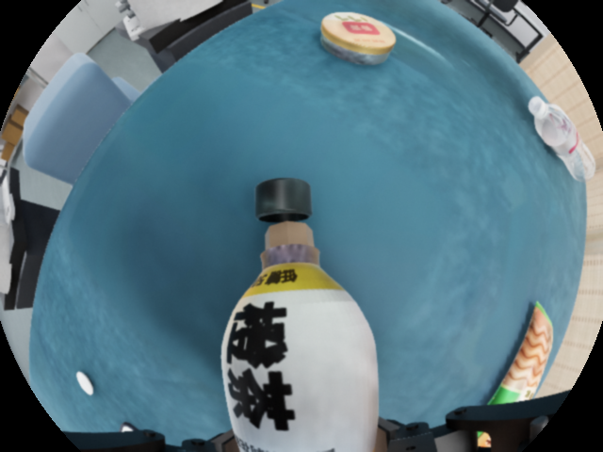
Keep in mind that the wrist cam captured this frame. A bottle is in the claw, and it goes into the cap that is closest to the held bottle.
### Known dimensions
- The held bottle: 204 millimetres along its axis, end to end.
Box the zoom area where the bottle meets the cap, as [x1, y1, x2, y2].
[130, 110, 380, 360]
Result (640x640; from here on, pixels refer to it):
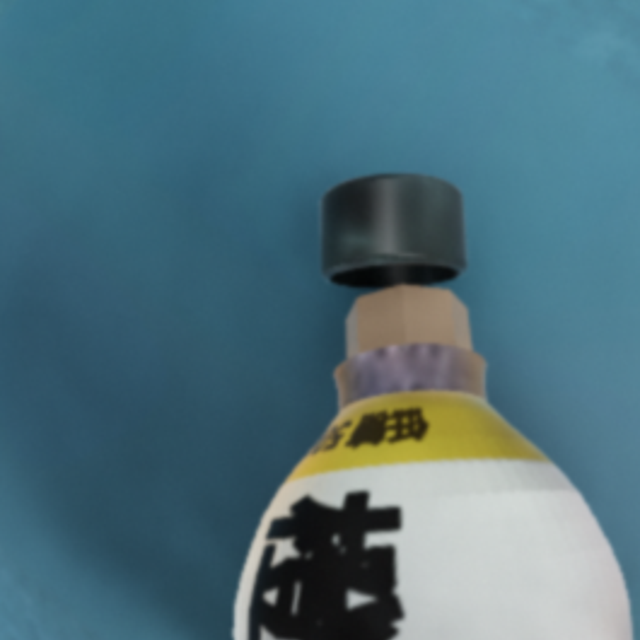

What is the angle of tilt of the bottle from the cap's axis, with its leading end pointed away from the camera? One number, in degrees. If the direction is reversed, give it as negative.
19.5

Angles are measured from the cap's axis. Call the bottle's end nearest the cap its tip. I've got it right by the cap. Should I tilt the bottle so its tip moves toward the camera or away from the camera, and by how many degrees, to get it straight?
Tip toward the camera, 19.5°

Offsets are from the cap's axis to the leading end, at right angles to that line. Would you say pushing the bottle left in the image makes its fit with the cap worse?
No

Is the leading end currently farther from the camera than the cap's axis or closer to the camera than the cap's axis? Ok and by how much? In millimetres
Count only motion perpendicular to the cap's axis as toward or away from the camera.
Can't tell exactly from this view: probably between 4.0 mm closer and 7.0 mm farther. A closer look or another angle would help.
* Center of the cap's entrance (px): (394, 277)
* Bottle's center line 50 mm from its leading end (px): (426, 569)
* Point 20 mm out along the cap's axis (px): (399, 377)
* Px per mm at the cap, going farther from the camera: 0.9
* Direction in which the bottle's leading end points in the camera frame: [-0.09, -0.88, 0.46]
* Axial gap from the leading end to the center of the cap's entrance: 7.3 mm
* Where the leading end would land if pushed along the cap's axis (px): (404, 278)
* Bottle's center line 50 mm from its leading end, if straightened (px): (420, 556)
